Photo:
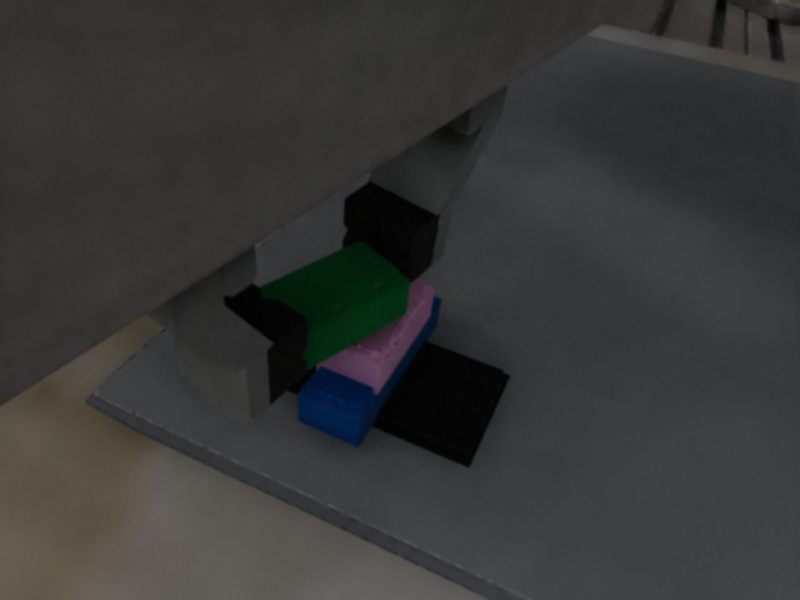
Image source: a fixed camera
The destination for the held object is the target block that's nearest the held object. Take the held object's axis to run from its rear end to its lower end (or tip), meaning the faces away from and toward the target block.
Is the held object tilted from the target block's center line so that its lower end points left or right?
Right

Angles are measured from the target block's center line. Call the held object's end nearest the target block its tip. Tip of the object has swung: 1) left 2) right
2

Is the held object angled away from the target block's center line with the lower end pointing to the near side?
No

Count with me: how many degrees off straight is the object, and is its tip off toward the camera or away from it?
3 degrees, away from the camera.

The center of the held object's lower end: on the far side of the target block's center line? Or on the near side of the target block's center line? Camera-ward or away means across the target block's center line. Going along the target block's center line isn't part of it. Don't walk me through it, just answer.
Near side

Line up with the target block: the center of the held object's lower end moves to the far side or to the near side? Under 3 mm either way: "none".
Far side

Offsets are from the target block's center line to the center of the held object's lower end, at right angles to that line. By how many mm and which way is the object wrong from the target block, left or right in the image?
11.9 mm left

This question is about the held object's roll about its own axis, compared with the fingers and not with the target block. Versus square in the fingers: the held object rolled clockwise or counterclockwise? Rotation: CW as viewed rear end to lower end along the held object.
Clockwise

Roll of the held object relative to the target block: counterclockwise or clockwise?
Clockwise

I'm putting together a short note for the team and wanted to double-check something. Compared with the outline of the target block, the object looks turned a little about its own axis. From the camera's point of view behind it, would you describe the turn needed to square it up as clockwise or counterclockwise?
Counterclockwise

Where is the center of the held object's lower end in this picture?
[325, 325]

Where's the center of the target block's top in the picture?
[380, 305]

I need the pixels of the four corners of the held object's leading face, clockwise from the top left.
[237, 336], [360, 275], [407, 313], [282, 384]

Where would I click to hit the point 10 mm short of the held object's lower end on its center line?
[324, 289]

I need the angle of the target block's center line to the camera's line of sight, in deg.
50°

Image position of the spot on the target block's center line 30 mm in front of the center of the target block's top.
[391, 194]

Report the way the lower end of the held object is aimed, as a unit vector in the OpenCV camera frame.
[-0.07, 0.74, 0.67]

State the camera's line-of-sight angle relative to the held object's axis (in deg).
45°

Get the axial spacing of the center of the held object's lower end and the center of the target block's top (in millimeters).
6.6 mm

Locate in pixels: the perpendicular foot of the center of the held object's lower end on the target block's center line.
[382, 283]

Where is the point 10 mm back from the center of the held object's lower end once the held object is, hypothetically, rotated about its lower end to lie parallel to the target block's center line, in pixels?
[326, 287]

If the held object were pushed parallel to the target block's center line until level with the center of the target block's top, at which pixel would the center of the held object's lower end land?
[324, 347]
